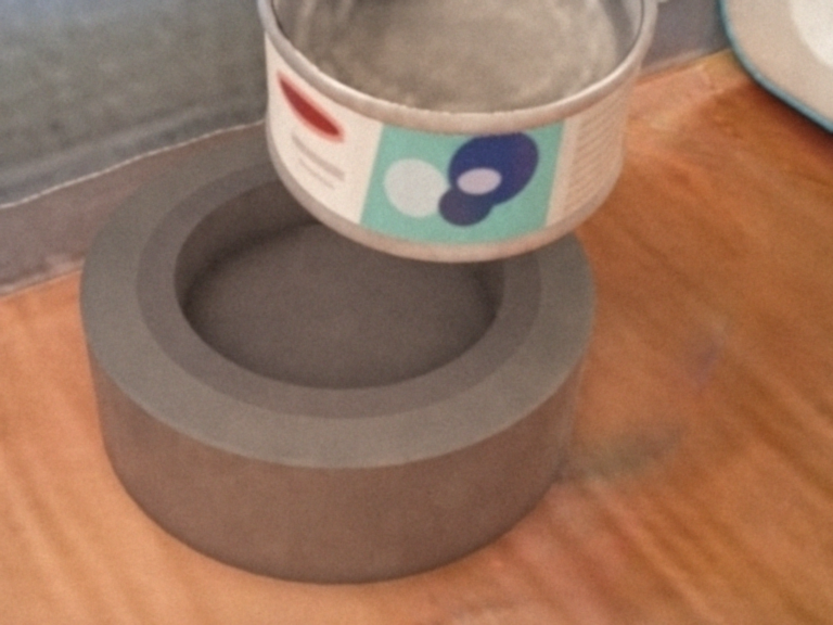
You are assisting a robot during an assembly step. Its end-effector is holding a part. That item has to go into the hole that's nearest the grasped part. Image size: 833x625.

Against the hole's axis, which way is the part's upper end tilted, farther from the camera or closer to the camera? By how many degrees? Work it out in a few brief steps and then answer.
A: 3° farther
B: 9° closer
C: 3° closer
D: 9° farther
Leading end at (445, 129)
20 mm back along its center line: (452, 43)
If it were straight, that would be at (453, 33)
The difference has a component of 9.4 px closer to the camera
At about 2.98 px/mm, that's 9.4 / 2.98 = 3.2 mm
Its upper end leans asin(3.2 / 20) = 9° that way, so its leading end points farther from the camera
Answer: B
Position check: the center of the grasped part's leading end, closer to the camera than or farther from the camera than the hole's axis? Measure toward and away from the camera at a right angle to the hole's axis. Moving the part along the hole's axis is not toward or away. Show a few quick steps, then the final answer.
Leading end at (445, 129), hole at (340, 270)
Gap along the axis ≈ 37.6 mm
Pushed straight in, it lands at (433, 282)
Its miss has a component of 7.6 px closer to the camera
Scale that way ≈ 3.19 px/mm
Offset = 7.6 / 3.19 = 2.4 mm
Answer: Closer
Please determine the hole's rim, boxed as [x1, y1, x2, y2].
[174, 173, 505, 388]
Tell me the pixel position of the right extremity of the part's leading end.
(623, 137)
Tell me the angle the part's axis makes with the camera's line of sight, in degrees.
47
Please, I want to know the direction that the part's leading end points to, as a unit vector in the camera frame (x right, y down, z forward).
[-0.04, 0.62, 0.78]
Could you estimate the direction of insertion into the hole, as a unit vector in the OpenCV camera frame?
[-0.05, 0.74, 0.67]
